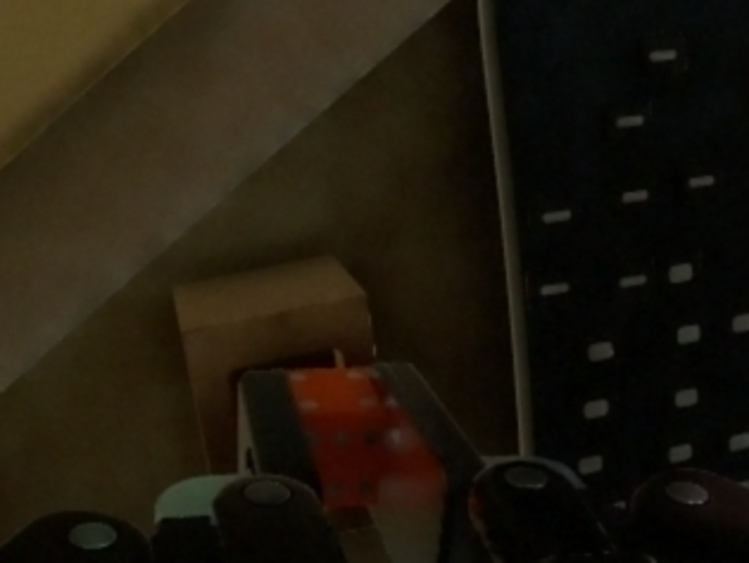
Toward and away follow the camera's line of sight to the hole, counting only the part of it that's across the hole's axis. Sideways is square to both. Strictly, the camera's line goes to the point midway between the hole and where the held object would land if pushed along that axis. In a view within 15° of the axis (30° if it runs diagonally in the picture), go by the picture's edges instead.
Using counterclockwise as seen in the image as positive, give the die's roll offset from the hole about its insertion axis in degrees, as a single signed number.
-11
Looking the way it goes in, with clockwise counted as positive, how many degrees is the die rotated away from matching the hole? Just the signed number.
+11
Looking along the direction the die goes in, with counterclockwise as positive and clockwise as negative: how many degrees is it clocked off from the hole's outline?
-11°
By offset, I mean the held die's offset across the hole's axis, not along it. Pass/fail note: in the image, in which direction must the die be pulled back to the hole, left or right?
Left
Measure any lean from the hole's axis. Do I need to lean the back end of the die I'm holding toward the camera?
Yes.
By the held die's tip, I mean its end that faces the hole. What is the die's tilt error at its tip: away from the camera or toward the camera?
The tip is off by 9° toward the camera.
